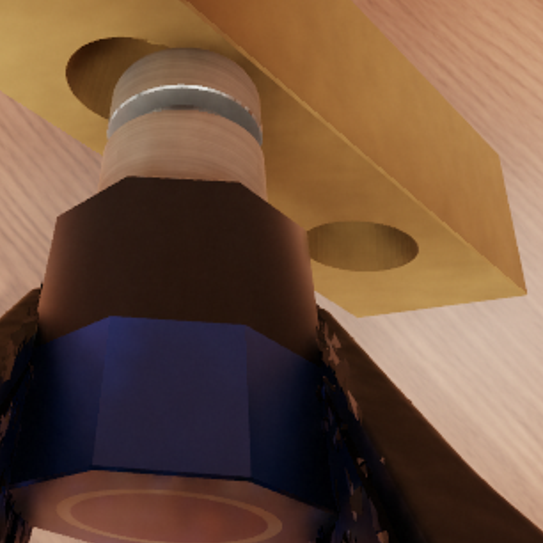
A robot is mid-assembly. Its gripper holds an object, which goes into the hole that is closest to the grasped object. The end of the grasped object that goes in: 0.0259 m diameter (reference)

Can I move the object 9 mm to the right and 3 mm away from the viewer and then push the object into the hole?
No. That move goes the wrong way. Tilt the object's tail end 5 deg to the left and 8 deg away from the viewer, pivoting on its leading end. Shift the object 9 mm to the left and 3 mm away from the viewer. Then push it straight in.

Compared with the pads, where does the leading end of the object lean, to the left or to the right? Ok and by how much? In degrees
1 deg left
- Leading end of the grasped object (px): [185, 98]
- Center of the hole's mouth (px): [137, 87]
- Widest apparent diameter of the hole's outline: 147 px
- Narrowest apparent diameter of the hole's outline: 88 px
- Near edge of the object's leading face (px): [198, 44]
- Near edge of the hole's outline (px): [144, 39]
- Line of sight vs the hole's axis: 53 deg
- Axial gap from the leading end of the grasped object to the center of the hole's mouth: 2 mm
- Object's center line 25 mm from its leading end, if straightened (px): [163, 225]
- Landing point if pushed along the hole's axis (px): [187, 87]
